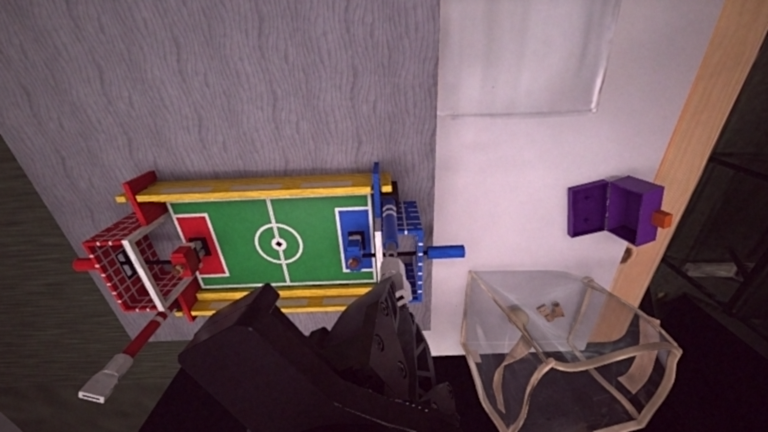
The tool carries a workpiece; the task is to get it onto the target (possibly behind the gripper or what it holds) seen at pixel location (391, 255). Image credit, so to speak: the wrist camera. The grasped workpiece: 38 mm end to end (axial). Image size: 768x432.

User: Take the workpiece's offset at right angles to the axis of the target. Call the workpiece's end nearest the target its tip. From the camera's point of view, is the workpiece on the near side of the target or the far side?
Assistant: The near side.
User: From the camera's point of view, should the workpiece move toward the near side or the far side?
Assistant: Toward the far side.
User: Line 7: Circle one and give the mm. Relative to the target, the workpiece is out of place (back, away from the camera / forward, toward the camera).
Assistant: Forward, toward the camera, 2.2 mm
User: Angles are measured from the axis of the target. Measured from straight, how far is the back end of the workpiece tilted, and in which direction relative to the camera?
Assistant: 7°, toward the camera
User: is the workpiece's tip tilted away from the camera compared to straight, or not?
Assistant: yes
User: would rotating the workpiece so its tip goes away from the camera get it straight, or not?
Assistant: no
